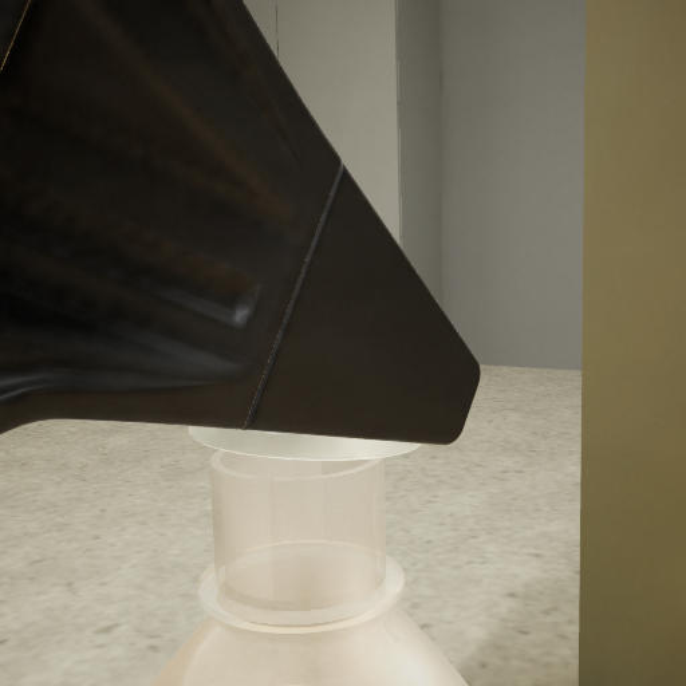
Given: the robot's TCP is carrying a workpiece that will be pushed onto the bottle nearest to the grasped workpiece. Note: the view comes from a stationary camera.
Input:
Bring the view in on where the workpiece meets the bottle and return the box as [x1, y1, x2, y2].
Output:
[160, 290, 490, 620]
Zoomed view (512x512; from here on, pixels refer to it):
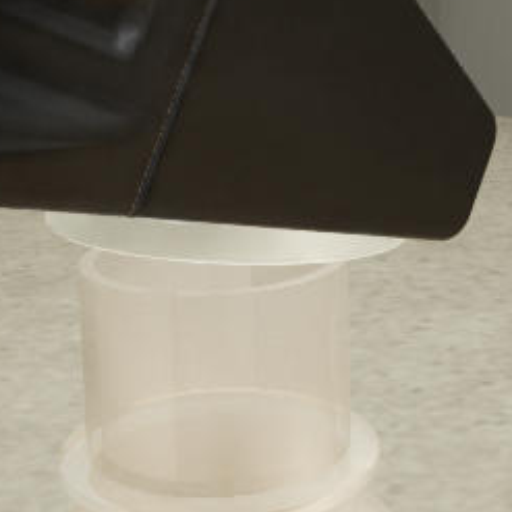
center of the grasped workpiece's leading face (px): (228, 226)
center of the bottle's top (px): (213, 255)
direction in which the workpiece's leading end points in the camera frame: [-0.05, 1.00, 0.07]
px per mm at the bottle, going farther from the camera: 2.8
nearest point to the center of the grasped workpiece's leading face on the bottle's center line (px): (212, 218)
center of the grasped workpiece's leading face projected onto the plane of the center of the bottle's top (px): (229, 264)

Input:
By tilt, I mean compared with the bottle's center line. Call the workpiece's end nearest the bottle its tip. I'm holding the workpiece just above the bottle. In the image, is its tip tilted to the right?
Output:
No

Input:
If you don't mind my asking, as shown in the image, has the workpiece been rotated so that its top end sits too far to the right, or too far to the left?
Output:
Its top end sits 5° too far to the right.

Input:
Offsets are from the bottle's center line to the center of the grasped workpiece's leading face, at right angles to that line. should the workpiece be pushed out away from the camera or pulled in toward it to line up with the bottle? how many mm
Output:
pushed out away from the camera, 3.4 mm

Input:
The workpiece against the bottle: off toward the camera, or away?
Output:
toward the camera

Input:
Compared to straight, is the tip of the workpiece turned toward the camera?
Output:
Yes

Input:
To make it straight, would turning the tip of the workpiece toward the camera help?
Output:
No
